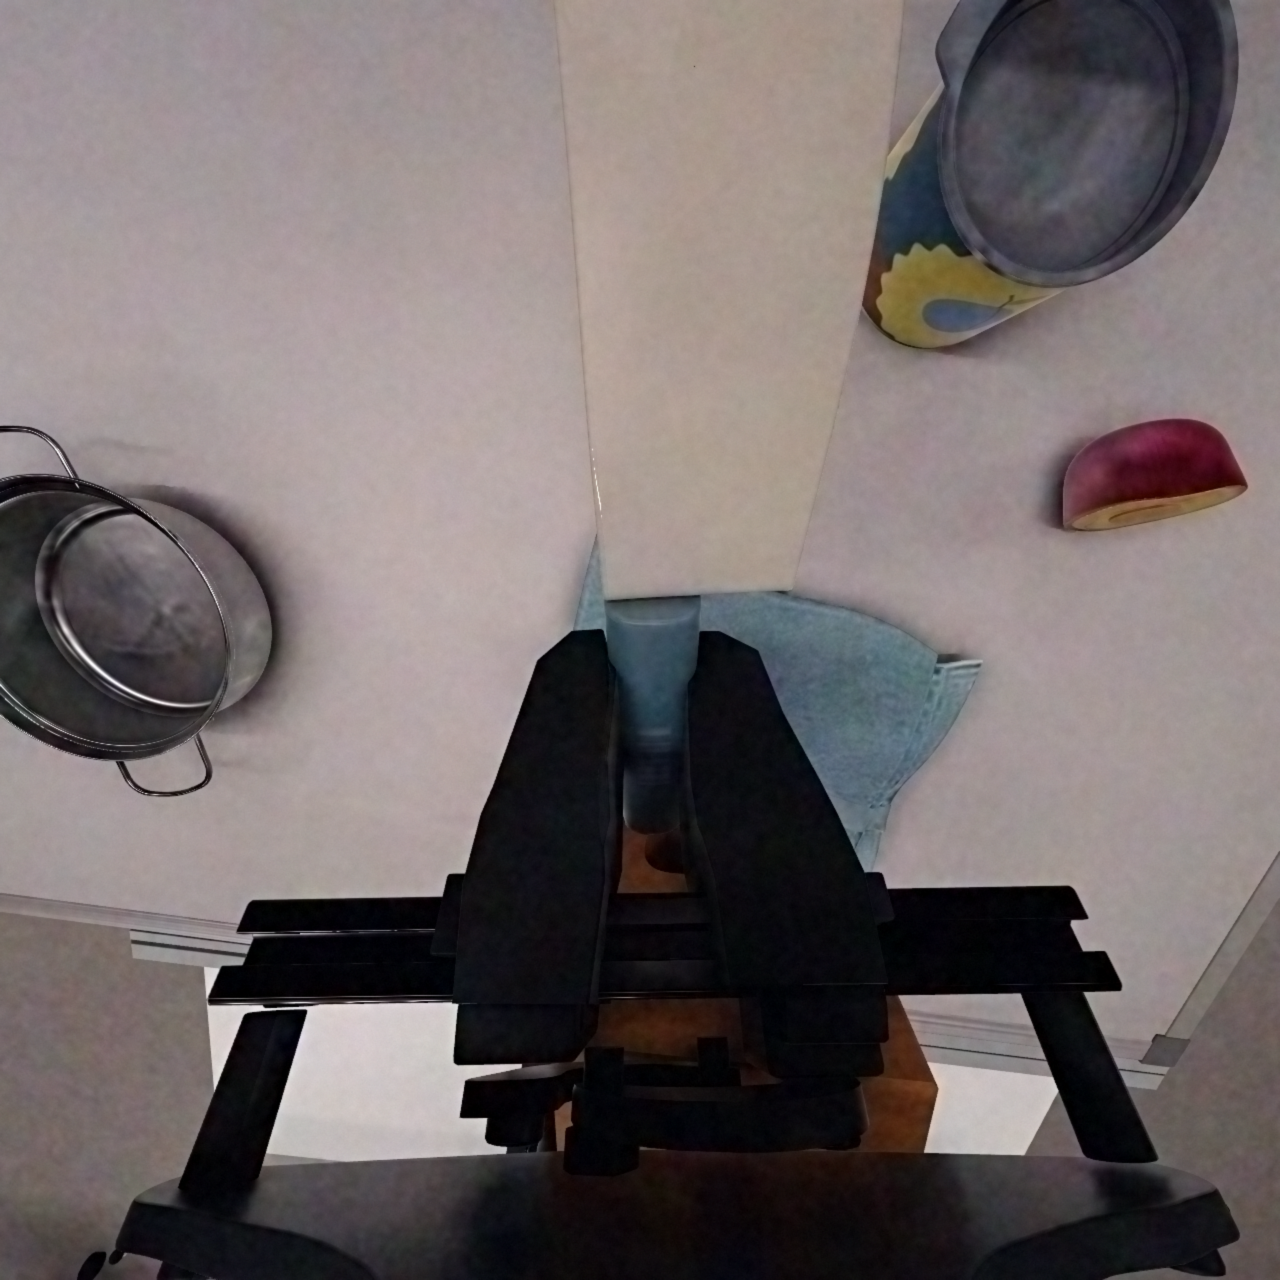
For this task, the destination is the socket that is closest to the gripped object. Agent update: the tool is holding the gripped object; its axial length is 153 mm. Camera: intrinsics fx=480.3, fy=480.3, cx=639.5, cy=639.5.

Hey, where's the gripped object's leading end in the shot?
(652, 832)
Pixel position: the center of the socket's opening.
(678, 847)
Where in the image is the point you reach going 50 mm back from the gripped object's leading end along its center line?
(652, 687)
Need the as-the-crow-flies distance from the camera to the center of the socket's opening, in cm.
12.2 cm
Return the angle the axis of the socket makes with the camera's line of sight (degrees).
51°
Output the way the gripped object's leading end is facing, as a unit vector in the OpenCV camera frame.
[0.02, 0.75, 0.66]
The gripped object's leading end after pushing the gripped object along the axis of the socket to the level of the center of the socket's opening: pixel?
(652, 840)
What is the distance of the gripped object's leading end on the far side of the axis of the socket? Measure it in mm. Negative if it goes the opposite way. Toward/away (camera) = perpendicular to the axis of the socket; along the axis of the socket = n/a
2.1
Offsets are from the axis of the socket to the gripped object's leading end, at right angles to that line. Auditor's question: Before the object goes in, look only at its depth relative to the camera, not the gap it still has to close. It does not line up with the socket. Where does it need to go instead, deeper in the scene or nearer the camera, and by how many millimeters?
Nearer the camera, 2.1 mm
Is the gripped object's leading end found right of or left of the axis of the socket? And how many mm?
Left, 6.1 mm
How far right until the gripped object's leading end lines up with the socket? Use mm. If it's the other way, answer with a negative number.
6.1
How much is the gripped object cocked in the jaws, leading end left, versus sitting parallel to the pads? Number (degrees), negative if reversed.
0
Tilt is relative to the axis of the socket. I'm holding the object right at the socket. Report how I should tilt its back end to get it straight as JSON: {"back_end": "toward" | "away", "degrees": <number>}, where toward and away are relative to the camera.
{"back_end": "away", "degrees": 26}
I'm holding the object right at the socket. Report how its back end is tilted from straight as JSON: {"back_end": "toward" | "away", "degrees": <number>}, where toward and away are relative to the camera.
{"back_end": "toward", "degrees": 26}
